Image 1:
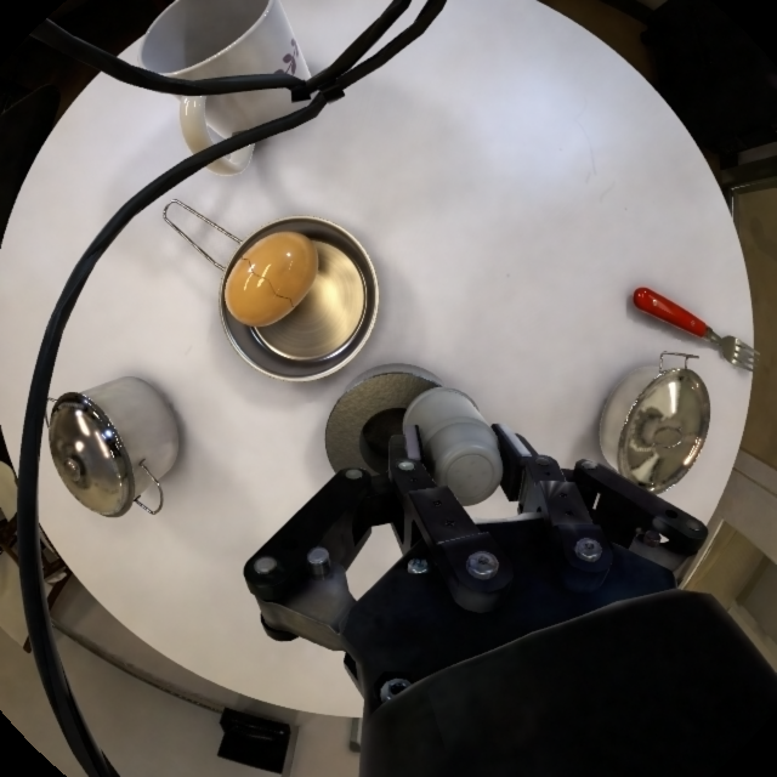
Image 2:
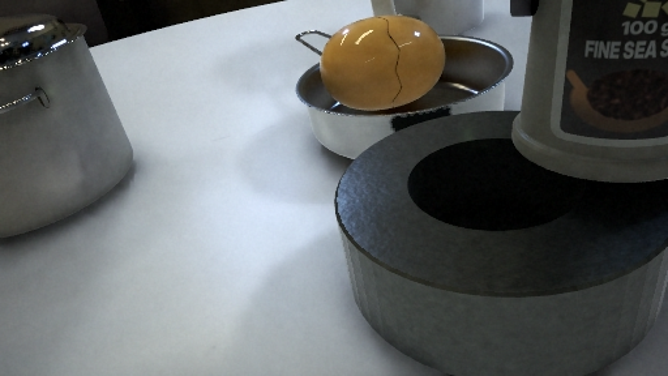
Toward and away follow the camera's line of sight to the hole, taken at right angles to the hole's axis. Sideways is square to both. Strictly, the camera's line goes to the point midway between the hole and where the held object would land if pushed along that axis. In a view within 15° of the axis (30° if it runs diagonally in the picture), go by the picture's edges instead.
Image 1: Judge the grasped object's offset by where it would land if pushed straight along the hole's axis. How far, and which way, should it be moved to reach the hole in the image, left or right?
28.1 mm left
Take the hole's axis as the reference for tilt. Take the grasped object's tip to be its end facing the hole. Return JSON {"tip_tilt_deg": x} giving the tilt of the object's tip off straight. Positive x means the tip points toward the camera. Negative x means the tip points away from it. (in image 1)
{"tip_tilt_deg": -3}
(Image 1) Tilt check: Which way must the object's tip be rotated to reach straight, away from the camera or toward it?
The tip must be rotated 3° toward the camera.
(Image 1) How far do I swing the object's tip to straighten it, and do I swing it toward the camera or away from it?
3°, toward the camera
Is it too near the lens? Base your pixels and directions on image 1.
Yes
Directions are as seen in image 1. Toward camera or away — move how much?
9.3 mm away from the camera.
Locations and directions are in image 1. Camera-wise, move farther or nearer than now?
Farther
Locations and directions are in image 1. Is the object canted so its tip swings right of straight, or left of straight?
Left
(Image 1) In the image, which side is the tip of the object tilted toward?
Left
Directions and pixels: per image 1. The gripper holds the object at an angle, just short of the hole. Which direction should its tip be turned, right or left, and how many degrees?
Right, 2 degrees
